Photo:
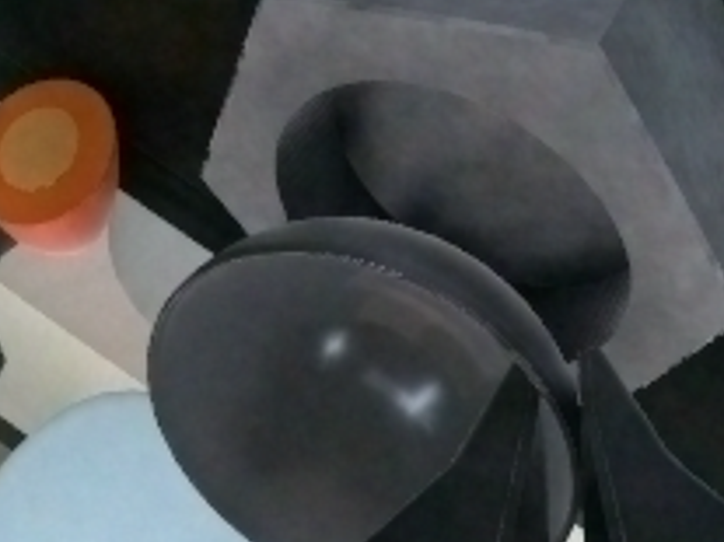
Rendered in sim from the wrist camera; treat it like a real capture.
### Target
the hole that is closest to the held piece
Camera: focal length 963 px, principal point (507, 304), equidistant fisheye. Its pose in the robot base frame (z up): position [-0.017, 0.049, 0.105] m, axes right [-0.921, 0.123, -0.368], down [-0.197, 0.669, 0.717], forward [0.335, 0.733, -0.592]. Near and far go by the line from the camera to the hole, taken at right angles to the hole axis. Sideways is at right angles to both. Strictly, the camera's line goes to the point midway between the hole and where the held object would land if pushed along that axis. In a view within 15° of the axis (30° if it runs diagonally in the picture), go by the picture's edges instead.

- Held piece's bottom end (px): (424, 321)
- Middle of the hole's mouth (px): (443, 240)
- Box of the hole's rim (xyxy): [274, 80, 630, 368]
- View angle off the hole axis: 52°
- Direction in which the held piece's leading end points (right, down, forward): [0.26, -0.54, 0.80]
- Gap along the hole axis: 4.8 mm
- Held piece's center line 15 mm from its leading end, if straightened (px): (373, 410)
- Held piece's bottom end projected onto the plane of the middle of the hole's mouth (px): (439, 294)
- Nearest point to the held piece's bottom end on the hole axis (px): (427, 267)
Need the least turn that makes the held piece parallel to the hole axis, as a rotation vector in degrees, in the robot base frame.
[-15, 8, 0]
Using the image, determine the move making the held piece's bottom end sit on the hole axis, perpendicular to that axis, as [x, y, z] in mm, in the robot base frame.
[-2.6, -10.6, 0.0]
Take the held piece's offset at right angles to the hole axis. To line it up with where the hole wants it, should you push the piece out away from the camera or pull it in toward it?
Pull in
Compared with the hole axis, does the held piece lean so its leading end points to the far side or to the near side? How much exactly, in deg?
17° to the far side
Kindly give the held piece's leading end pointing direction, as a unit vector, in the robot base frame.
[0.14, 0.26, -0.95]
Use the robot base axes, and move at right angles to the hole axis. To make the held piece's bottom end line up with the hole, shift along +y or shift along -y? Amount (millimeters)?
10.6 mm -y
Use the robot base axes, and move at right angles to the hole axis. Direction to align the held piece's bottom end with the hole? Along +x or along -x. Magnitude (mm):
2.6 mm -x
